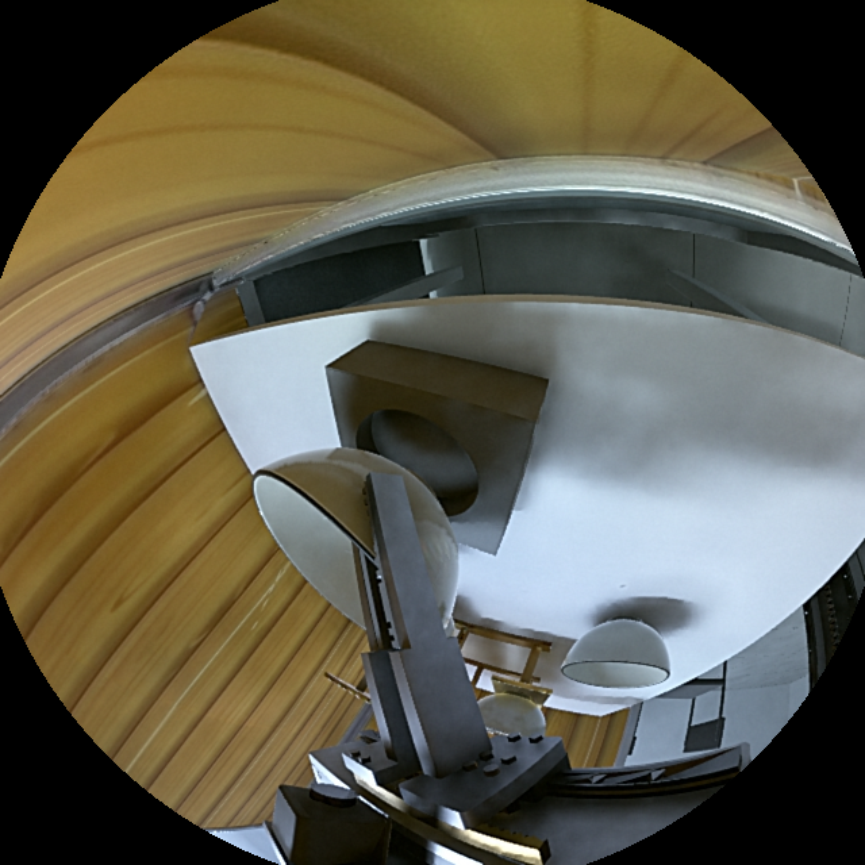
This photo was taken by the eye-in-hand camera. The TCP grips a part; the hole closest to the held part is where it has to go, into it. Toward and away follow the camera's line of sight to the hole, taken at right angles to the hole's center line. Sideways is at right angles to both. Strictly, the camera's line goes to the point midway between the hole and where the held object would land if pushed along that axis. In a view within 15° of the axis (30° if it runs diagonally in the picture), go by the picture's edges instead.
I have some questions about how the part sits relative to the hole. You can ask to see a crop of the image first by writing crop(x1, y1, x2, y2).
crop(190, 310, 540, 660)
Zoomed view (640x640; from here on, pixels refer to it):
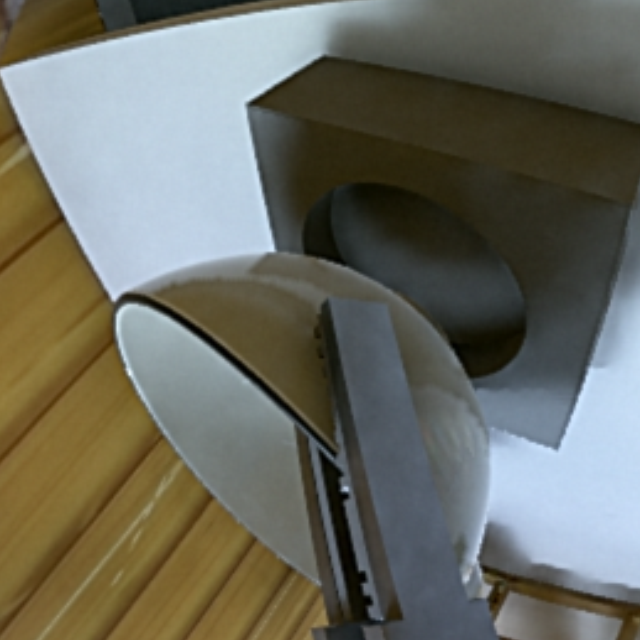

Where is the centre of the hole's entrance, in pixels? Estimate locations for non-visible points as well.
(406, 291)

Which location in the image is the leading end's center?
(400, 341)

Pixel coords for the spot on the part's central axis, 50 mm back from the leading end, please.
(290, 451)

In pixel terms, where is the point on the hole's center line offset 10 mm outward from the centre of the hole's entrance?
(390, 313)

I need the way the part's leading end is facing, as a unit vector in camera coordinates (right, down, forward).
[0.54, -0.47, 0.70]

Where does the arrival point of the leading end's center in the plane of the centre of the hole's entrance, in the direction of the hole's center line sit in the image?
(418, 316)

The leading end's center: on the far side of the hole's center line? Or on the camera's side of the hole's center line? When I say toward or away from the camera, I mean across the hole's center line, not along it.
Far side

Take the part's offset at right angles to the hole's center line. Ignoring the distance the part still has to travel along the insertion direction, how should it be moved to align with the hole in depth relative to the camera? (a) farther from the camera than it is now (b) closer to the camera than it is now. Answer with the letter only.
b

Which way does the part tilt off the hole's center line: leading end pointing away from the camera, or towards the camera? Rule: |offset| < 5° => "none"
none

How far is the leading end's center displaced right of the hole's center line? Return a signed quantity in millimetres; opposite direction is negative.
8
